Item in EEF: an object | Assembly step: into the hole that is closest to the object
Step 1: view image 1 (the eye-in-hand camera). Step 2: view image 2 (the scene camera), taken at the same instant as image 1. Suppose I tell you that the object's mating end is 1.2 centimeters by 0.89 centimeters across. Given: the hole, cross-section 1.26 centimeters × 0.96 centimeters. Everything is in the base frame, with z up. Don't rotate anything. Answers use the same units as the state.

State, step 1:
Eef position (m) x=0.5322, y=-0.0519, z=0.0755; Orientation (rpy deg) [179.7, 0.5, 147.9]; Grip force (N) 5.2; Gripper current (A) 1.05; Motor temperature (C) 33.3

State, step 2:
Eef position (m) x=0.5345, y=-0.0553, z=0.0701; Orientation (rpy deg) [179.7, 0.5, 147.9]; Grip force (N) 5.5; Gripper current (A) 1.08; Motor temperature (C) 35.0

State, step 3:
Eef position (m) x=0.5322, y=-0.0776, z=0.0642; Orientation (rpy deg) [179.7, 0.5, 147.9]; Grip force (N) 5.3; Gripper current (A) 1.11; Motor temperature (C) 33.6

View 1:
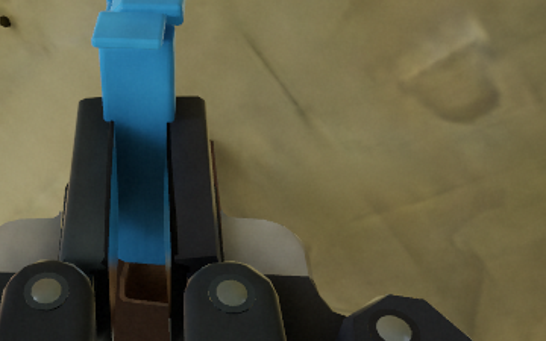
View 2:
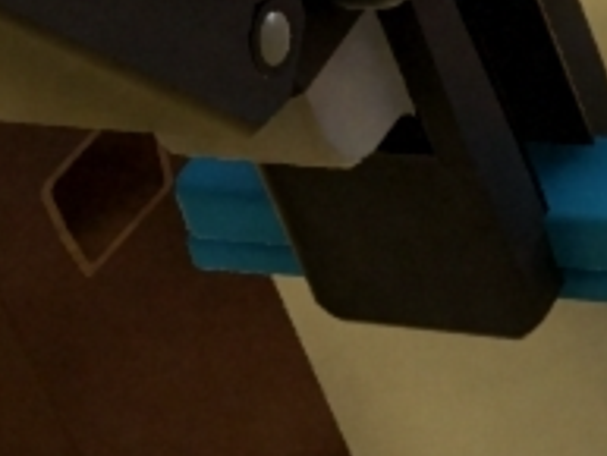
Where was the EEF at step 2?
x=0.5345, y=-0.0553, z=0.0701
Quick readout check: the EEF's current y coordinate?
-0.0776 m
